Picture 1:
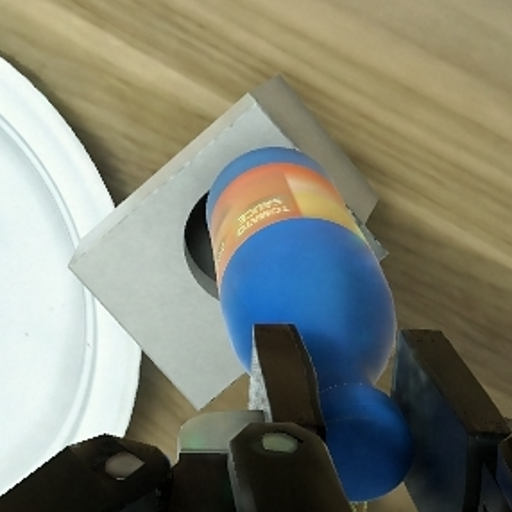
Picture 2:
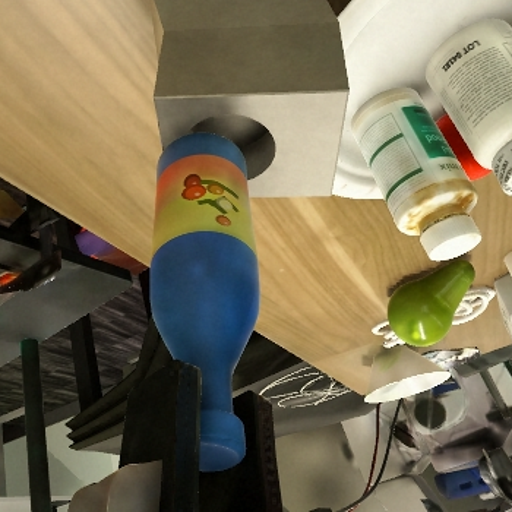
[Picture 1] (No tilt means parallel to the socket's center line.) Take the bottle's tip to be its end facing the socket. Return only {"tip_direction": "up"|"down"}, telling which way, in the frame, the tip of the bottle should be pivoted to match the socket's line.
{"tip_direction": "down"}
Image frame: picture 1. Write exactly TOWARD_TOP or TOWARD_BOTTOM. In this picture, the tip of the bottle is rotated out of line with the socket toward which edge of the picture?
TOWARD_TOP
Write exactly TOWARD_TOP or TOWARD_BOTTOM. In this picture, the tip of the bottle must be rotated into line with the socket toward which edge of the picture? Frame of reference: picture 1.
TOWARD_BOTTOM
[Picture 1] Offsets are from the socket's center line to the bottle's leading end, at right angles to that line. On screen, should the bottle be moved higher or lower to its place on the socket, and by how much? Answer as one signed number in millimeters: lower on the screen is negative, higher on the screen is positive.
-9.5 mm
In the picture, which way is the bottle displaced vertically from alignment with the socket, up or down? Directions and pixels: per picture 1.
Up
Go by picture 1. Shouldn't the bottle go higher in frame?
No
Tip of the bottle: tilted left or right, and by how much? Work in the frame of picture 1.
Left by 2.4°
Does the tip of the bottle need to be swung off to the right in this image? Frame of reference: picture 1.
Yes.
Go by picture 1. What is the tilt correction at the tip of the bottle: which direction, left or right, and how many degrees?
Right, 2.4°
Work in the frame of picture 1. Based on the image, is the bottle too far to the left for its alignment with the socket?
No
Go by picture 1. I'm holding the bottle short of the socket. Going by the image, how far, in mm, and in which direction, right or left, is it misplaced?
4.8 mm, right
